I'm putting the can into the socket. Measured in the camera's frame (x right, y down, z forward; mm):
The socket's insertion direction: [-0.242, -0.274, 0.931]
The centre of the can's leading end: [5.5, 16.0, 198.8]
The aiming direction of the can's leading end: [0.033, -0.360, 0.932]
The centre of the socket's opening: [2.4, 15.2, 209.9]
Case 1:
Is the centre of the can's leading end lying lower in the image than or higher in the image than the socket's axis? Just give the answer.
higher
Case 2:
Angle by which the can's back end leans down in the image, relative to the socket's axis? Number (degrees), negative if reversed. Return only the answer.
+5
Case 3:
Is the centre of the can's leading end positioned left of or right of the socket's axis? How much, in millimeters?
right, 0.4 mm
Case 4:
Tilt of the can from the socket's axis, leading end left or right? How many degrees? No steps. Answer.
right, 16°
